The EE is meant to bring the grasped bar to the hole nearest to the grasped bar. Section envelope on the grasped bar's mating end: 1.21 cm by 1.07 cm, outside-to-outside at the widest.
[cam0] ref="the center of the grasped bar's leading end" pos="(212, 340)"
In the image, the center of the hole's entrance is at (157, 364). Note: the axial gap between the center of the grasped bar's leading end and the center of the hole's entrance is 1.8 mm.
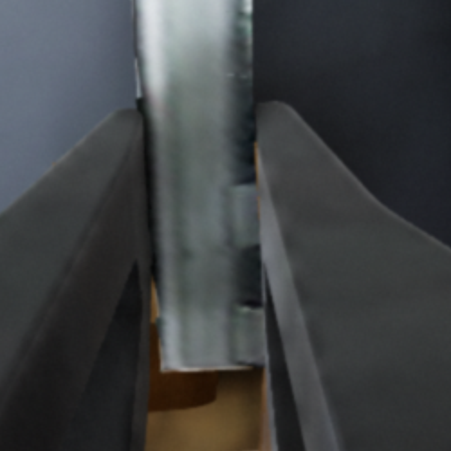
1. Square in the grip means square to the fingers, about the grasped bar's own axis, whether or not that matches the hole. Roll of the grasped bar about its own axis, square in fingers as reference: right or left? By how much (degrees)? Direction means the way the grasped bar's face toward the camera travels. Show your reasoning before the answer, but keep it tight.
Across its leading end, its midline runs from (159, 342) to (264, 337)
Square in the fingers, that would run from (160, 342) to (264, 338)
So it's rolled about 2° right
So: 2° right
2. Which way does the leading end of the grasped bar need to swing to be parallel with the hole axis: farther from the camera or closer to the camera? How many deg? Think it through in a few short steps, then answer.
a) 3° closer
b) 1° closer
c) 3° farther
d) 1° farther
If it were straight, the grasped bar would be seen about 55° from end-on
It's seen about 58° from end-on
Its back end leans 58 - 55 = 3° farther from the camera, so its leading end points closer to the camera
So: c
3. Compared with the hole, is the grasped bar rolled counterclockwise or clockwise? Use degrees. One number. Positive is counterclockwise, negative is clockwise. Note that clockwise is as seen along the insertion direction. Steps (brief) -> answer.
Across its leading end, its midline runs from (159, 342) to (264, 337)
Matched to the hole, that would run from (160, 339) to (264, 340)
So it's rolled about 6° counterclockwise
So: 6
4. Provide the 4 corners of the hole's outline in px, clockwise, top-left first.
(107, 326), (224, 315), (214, 407), (84, 418)
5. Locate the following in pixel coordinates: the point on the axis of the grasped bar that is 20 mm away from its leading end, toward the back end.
(204, 149)
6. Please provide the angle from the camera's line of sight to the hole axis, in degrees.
55
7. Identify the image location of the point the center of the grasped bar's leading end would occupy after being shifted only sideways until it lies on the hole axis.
(155, 348)
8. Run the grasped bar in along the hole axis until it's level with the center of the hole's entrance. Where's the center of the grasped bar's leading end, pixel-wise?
(214, 356)
